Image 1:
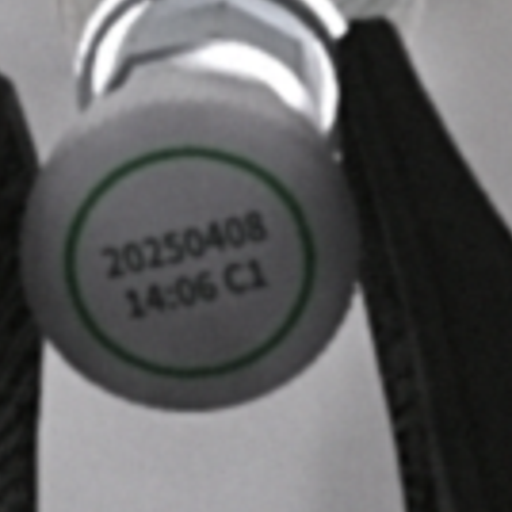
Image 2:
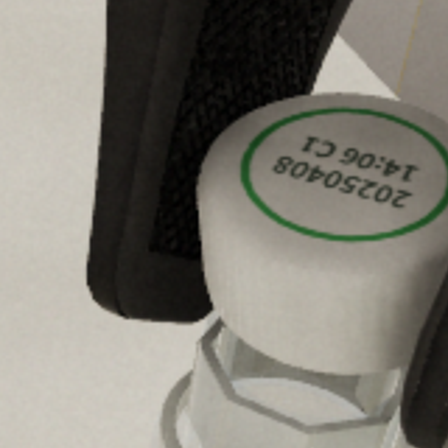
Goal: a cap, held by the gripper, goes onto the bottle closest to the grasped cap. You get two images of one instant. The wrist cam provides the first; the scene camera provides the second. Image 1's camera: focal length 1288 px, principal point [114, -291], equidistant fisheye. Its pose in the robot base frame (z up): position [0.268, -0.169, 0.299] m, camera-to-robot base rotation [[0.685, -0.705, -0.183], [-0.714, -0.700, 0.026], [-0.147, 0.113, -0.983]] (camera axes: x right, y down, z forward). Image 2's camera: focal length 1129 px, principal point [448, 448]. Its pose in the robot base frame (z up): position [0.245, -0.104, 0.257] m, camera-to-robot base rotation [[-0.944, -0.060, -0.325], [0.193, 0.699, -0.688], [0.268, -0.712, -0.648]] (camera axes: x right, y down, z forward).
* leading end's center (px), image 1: [192, 221]
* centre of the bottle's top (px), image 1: [203, 148]
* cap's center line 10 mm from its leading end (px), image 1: [190, 251]
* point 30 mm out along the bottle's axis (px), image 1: [172, 300]
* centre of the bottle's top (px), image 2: [310, 353]
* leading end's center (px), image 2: [347, 274]
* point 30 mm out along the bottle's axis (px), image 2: [367, 121]
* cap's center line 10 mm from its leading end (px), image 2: [348, 203]
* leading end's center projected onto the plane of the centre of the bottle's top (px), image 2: [329, 343]
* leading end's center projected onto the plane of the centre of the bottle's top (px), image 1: [201, 176]
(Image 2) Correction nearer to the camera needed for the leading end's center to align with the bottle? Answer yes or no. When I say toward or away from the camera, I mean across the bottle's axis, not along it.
yes
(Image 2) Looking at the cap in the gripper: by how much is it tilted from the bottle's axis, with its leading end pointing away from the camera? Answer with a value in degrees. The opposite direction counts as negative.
9
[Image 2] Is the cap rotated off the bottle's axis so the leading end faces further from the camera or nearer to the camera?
further
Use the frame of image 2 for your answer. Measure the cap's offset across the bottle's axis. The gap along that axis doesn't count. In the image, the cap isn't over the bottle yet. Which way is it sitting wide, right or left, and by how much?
Right, 1.8 mm
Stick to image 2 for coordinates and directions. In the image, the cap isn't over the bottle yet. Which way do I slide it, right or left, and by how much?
Left, 1.8 mm
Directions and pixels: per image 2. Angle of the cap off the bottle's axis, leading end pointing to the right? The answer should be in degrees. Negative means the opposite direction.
10
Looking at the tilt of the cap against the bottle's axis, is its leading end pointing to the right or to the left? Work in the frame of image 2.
right
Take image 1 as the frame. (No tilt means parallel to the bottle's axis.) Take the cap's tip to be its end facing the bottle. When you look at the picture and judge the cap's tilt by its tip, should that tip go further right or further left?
The tip should go further right.
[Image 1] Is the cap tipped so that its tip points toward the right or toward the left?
Its tip points toward the left.
